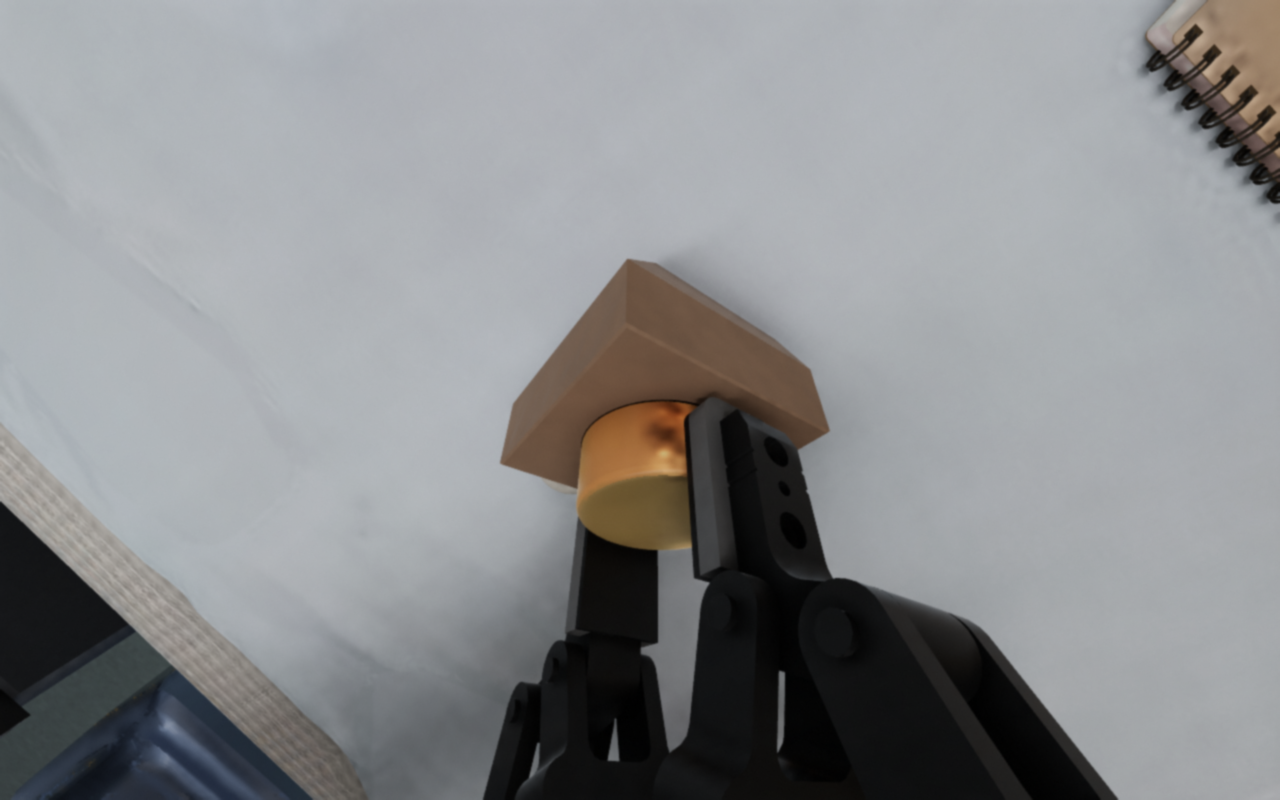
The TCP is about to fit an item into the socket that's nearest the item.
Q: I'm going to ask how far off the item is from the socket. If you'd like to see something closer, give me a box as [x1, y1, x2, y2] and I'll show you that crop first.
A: [490, 300, 800, 610]
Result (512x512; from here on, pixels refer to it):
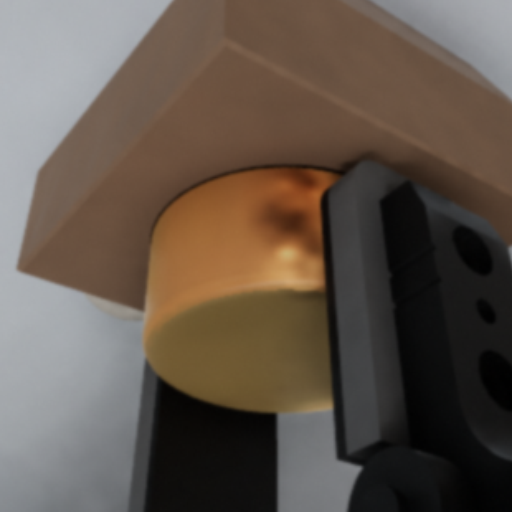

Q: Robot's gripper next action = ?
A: It's lined up and straight, so guide it straight in.

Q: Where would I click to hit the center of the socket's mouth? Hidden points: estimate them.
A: [282, 248]

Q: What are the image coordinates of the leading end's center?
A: [282, 249]

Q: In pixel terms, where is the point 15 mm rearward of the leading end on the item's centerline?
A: [283, 336]

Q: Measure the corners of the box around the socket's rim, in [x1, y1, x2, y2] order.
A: [150, 164, 415, 312]

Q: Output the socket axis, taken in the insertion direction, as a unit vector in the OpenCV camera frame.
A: [0.00, -0.77, 0.64]

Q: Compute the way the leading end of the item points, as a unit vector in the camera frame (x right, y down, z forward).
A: [0.02, -0.76, 0.65]

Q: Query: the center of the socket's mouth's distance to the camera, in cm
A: 12.2 cm

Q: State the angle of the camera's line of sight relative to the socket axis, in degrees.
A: 57°

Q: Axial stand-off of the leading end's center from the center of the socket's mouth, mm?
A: 0.5 mm

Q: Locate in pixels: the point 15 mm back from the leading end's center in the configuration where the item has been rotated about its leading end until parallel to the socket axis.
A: [285, 337]

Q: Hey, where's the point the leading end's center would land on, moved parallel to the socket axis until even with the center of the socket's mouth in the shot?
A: [282, 247]

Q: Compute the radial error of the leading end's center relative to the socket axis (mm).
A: 0.3 mm
